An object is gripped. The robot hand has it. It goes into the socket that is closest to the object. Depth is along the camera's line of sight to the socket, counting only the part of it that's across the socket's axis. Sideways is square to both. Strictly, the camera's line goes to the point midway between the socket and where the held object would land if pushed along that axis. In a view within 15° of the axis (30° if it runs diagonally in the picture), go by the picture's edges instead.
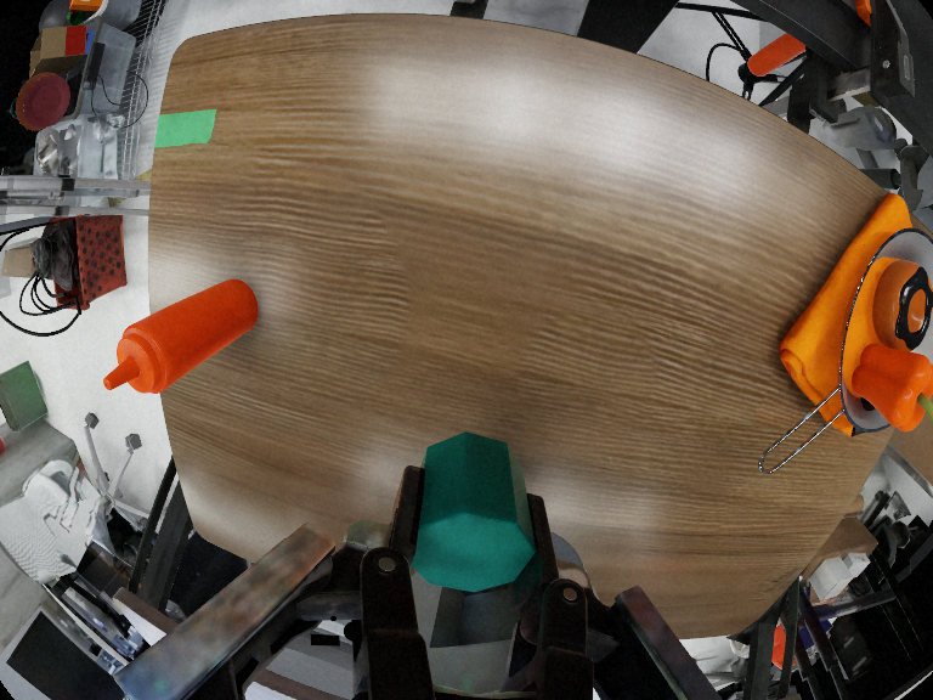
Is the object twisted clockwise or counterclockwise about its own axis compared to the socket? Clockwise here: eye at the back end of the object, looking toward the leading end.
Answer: Counterclockwise

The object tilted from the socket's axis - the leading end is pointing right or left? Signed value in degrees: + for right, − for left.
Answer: 3

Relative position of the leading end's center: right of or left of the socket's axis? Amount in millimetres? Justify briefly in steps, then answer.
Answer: Leading end at (492,542), socket at (480,601)
Gap along the axis ≈ 30.9 mm
Pushed straight in, it lands at (522,587)
Its miss has a component of 41.8 px right
Scale that way ≈ 2.4 px/mm
Offset = 41.8 / 2.4 = 17.4 mm
Final answer: Right, 17.4 mm

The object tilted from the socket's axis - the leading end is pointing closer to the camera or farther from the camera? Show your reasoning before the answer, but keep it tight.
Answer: If it were straight, the object would be seen about 48° from end-on
It's seen about 45° from end-on
Its back end leans 48 - 45 = 3° closer to the camera, so its leading end points farther from the camera
Final answer: Farther

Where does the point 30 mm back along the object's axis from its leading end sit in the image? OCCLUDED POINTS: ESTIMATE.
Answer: (454,490)

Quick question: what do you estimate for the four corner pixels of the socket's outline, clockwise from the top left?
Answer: (445,571), (526,554), (525,636), (429,648)

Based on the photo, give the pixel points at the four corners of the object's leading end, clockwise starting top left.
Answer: (469,512), (511,497), (521,579), (469,594)

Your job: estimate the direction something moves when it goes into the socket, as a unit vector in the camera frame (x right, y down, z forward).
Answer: [0.42, 0.87, 0.26]

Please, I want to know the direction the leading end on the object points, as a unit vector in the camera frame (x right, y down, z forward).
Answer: [0.45, 0.83, 0.33]

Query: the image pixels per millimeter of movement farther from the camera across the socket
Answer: 1.7

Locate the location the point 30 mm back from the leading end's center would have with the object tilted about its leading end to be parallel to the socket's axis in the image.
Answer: (456,485)
